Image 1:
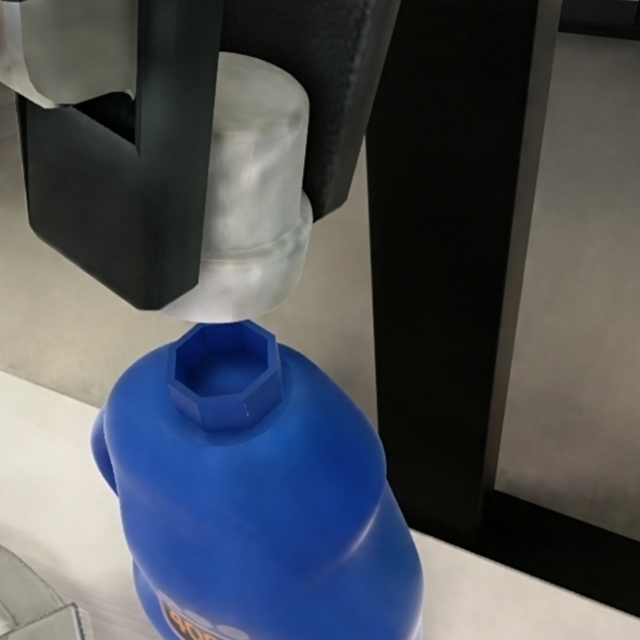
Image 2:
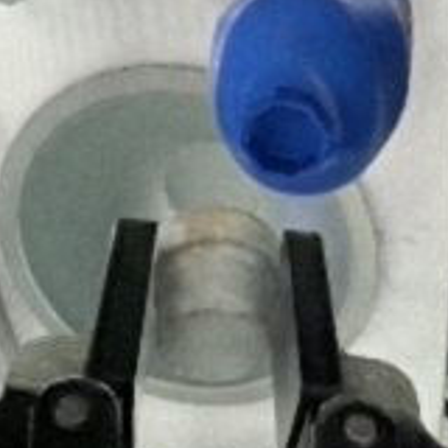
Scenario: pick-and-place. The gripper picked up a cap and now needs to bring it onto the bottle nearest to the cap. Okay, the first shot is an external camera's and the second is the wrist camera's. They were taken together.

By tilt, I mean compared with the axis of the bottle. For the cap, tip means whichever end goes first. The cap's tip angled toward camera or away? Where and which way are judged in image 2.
toward

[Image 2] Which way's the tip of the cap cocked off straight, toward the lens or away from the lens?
Toward

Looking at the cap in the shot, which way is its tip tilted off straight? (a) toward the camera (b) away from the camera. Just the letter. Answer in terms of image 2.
a

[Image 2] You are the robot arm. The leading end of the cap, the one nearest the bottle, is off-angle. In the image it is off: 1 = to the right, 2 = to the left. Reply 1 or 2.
2

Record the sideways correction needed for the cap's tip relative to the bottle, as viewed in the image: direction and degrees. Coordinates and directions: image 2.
Right, 14°

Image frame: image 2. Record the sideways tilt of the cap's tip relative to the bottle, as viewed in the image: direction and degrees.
Left, 14°

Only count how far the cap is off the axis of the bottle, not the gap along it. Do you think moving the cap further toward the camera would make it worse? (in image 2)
No

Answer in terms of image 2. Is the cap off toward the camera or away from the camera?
away from the camera

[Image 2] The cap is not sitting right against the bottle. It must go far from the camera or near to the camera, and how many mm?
Near to the camera, by 11.8 mm.

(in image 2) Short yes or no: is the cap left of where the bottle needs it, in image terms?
Yes

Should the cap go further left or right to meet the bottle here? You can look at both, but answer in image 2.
right

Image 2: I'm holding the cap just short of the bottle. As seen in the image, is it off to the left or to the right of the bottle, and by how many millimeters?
To the left, 3.9 mm
